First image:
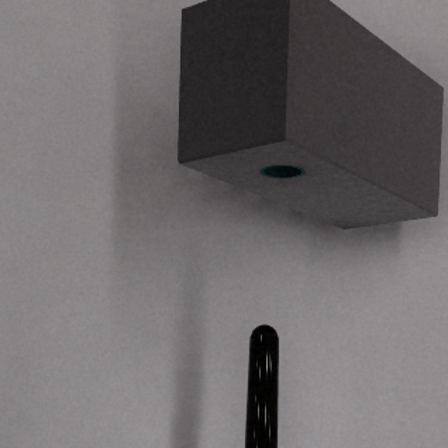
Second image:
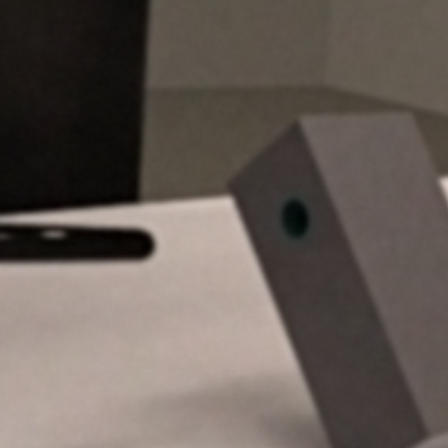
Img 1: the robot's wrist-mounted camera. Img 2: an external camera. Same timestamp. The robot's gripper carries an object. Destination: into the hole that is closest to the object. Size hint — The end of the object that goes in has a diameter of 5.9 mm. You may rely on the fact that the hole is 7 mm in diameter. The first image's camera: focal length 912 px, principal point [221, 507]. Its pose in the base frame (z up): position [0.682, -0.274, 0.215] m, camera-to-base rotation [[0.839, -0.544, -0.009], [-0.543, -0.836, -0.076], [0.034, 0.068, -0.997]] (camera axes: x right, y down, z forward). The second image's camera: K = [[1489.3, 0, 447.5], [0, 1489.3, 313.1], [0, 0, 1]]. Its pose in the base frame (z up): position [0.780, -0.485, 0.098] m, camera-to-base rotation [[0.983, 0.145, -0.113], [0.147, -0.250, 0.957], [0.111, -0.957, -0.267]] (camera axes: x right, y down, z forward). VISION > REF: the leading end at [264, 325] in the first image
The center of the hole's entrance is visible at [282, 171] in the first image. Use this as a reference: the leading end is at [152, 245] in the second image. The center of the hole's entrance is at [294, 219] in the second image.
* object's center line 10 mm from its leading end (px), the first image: [263, 377]
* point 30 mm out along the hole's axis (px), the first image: [277, 335]
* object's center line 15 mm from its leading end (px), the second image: [72, 244]
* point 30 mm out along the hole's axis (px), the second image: [150, 234]
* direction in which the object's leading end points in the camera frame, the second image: [0.67, -0.02, 0.75]
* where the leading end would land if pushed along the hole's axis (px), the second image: [285, 230]
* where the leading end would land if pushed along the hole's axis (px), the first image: [269, 175]
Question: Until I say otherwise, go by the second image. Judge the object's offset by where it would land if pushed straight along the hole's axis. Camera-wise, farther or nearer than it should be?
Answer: Farther
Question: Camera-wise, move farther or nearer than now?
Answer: Nearer
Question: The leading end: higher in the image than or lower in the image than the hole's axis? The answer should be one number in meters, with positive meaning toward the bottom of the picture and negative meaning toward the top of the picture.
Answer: +0.0018
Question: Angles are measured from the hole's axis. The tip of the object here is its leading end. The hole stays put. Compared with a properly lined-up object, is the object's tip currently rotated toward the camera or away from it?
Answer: The tip is rotated 2° away from the camera.
